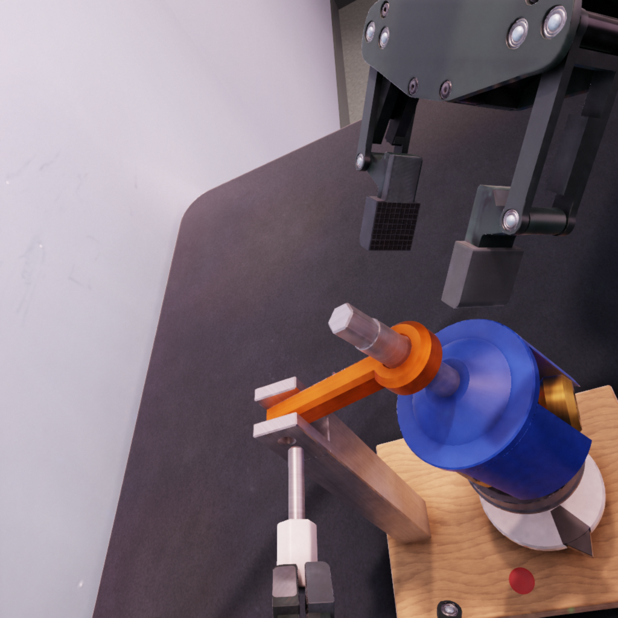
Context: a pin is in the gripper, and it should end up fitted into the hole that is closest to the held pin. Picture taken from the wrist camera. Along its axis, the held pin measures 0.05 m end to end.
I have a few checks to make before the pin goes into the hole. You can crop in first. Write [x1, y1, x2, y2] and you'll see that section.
[220, 420, 350, 550]
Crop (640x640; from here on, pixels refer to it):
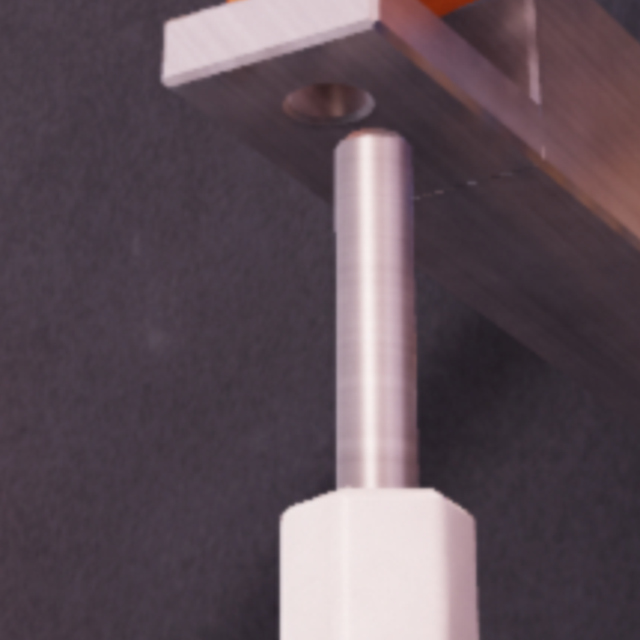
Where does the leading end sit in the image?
(373,138)
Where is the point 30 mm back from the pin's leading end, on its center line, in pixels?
(378,536)
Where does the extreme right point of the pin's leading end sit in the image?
(411,137)
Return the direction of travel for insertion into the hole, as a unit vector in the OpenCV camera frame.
[-0.03, -0.77, 0.64]
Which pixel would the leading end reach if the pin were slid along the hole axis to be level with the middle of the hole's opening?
(372,78)
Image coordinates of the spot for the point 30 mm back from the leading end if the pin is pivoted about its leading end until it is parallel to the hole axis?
(378,527)
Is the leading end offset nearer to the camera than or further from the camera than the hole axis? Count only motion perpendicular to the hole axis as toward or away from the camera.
nearer
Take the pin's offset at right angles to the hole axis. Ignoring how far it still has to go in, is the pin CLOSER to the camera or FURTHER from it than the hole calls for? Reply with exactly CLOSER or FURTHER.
CLOSER
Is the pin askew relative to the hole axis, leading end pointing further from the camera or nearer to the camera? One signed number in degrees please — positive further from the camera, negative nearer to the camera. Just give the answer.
-4
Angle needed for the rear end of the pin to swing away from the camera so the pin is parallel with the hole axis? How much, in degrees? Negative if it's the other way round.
-4
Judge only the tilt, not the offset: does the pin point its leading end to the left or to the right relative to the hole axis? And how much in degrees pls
0°
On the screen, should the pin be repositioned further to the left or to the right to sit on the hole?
It should be repositioned further to the left.
